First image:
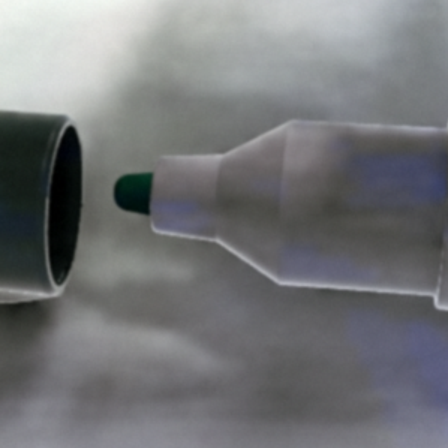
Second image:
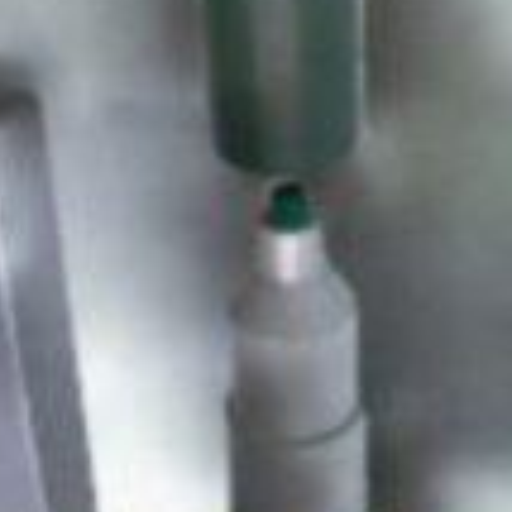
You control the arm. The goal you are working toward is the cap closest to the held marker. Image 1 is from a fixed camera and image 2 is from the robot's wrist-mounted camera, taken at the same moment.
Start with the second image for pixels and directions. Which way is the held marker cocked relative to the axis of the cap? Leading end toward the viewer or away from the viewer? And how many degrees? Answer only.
away, 1 degree
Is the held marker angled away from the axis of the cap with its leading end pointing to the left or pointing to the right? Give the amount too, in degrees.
right, 1 degree
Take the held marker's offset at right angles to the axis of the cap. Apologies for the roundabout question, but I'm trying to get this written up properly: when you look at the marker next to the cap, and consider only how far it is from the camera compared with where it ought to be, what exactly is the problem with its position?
It's too close to the camera
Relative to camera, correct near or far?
Far
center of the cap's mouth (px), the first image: x=65, y=205
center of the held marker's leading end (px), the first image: x=114, y=191
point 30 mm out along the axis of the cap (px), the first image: x=387, y=231
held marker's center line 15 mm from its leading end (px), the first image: x=274, y=201
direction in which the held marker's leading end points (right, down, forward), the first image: [-0.98, -0.08, 0.16]
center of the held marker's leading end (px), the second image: x=287, y=185
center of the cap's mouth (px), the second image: x=287, y=141
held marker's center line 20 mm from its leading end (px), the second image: x=291, y=333
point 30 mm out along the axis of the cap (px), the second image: x=298, y=359
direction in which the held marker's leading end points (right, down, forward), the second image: [-0.02, -0.88, -0.47]
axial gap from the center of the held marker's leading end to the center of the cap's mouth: 4.6 mm
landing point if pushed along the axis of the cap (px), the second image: x=285, y=148
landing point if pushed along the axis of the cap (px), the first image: x=66, y=187
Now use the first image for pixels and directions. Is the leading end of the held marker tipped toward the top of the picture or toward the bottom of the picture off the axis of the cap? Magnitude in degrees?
down, 1 degree
